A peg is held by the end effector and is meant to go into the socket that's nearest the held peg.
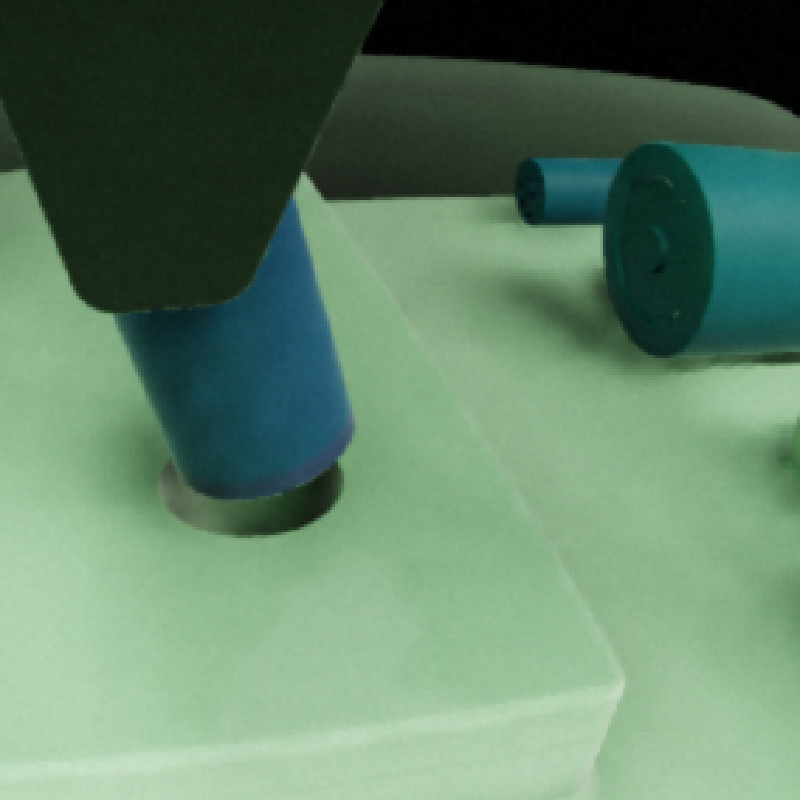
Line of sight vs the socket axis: 55°
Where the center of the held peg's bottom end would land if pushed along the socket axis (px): (266, 491)
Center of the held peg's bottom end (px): (265, 443)

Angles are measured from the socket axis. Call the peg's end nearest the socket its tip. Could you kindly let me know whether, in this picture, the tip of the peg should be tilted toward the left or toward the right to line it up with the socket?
The tip should be tilted toward the left.

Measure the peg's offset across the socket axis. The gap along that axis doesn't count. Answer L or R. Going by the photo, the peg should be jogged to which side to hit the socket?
L

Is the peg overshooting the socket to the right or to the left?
right
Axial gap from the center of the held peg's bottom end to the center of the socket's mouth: 0.52 cm
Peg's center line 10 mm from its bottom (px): (233, 345)
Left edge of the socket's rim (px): (159, 480)

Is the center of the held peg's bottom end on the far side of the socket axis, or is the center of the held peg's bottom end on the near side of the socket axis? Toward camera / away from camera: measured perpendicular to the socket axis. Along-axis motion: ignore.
Near side

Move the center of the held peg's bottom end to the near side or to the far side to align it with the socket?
Far side
